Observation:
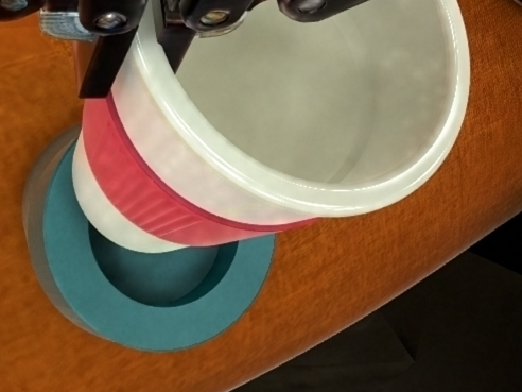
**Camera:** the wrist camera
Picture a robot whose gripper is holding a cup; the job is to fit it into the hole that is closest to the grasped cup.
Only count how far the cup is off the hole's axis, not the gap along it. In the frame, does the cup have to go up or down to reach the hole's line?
It has to go down in the frame.
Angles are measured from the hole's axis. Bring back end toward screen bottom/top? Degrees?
Toward screen bottom, 6°
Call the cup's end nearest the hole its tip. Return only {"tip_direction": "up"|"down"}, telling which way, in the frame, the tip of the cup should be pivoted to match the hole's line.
{"tip_direction": "up"}
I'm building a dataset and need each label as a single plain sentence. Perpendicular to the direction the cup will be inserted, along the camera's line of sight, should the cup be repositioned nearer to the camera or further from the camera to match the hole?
It should be repositioned further from the camera.
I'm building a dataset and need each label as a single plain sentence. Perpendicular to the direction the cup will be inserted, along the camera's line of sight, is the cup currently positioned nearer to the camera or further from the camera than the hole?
It is positioned nearer to the camera.
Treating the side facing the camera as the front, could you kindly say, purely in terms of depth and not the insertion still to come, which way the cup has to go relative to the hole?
Toward the back
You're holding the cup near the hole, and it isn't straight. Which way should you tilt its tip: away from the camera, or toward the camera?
toward
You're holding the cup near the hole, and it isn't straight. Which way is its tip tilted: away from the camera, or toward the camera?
away
